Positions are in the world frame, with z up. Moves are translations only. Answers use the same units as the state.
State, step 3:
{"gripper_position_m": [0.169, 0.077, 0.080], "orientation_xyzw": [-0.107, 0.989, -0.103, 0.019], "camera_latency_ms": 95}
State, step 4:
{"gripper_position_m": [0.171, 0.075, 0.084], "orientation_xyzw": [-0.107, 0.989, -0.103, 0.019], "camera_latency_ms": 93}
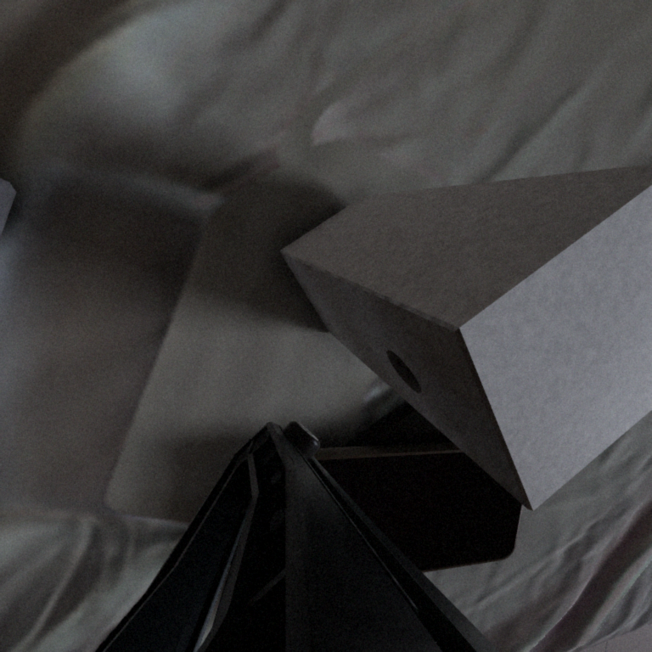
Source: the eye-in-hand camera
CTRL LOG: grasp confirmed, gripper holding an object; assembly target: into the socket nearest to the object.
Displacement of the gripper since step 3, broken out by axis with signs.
[0.002, -0.002, 0.004]
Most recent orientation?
[-0.107, 0.989, -0.103, 0.019]
